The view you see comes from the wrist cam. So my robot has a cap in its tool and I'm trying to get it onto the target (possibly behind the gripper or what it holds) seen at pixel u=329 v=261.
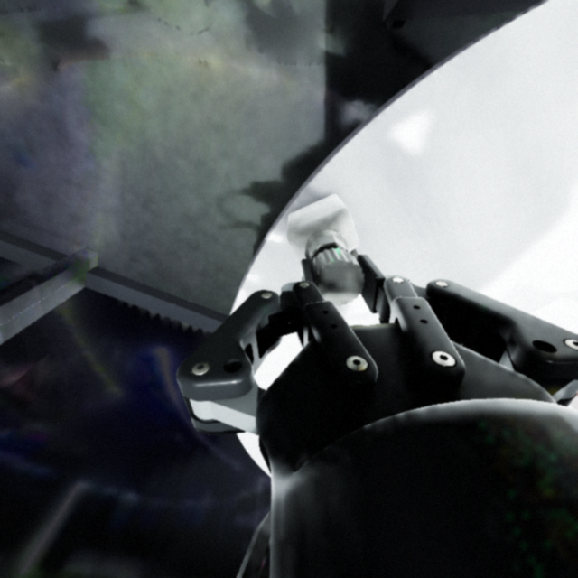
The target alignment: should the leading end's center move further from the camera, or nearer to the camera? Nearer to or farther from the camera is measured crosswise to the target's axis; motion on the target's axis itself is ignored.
Nearer
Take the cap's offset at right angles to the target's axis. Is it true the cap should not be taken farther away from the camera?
Yes
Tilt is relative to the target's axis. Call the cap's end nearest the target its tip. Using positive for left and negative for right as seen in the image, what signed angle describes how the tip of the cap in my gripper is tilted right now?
4°
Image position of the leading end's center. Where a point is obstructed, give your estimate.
[332, 271]
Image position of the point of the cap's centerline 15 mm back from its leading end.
[337, 281]
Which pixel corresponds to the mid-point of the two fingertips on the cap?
[333, 269]
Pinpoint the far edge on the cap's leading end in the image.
[338, 291]
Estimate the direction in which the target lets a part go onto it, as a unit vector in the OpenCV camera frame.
[0.02, -0.49, 0.87]
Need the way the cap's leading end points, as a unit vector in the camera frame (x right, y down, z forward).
[-0.04, -0.48, 0.88]
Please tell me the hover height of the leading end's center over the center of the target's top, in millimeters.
8 mm
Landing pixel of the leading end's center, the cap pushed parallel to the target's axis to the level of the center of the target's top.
[331, 266]
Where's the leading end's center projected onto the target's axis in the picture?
[330, 265]
